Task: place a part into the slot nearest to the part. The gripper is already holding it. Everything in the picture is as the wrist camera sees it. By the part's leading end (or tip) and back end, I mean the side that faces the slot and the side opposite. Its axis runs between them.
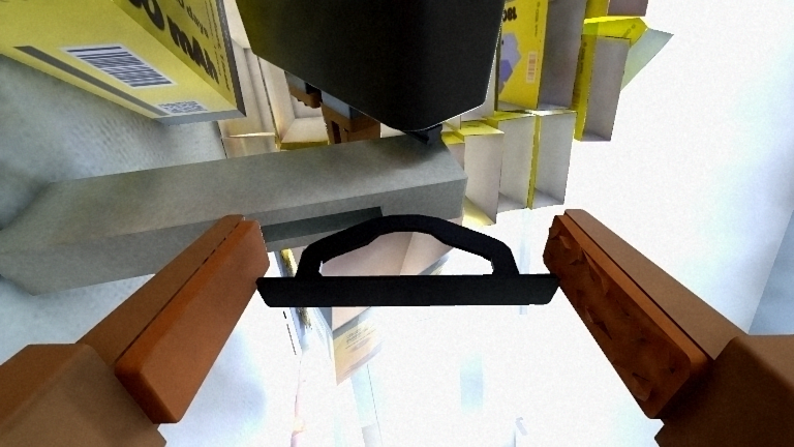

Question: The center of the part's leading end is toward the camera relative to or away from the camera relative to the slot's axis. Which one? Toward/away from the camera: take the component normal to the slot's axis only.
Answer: toward
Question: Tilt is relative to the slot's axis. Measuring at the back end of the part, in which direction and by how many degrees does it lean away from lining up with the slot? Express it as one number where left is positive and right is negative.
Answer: +14°
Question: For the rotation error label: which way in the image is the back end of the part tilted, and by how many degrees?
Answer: Left, 14°
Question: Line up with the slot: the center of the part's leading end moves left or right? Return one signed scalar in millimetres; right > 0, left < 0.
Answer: -30.9
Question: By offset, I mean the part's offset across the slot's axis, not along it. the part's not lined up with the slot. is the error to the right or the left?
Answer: to the right
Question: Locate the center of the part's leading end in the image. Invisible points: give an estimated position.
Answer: (405, 216)
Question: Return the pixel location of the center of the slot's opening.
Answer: (299, 228)
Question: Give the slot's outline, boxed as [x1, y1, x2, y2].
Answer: [201, 205, 384, 252]
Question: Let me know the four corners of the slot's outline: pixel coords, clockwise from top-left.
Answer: (201, 236), (383, 205), (384, 221), (212, 252)
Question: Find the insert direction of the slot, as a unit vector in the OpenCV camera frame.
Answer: [-0.23, -0.67, 0.71]
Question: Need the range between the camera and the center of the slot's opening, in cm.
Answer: 10.4 cm
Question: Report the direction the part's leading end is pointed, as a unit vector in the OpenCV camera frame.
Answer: [0.00, -0.68, 0.73]
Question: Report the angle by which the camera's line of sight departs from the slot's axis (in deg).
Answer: 43 degrees
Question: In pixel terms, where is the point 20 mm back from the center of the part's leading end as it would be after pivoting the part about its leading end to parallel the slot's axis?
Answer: (427, 274)
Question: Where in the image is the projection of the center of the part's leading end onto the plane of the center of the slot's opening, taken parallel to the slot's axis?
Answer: (391, 182)
